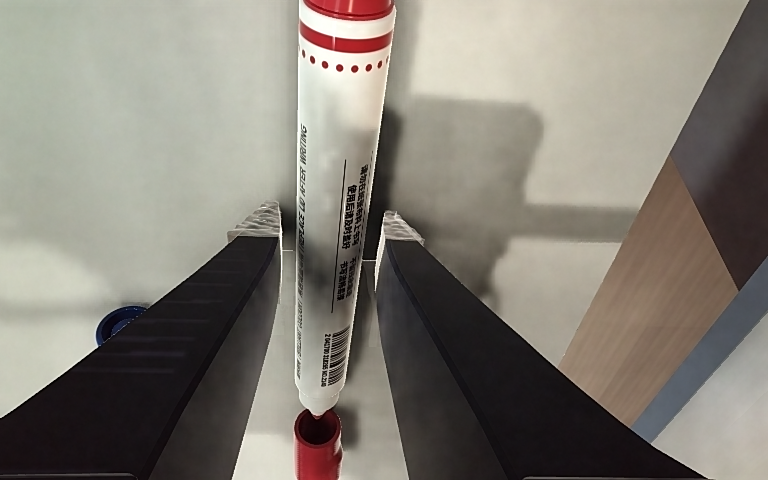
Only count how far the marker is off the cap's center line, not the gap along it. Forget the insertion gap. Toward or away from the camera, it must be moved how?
Toward the camera
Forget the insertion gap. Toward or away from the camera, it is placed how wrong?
Too far away from the camera
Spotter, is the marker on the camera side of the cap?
No
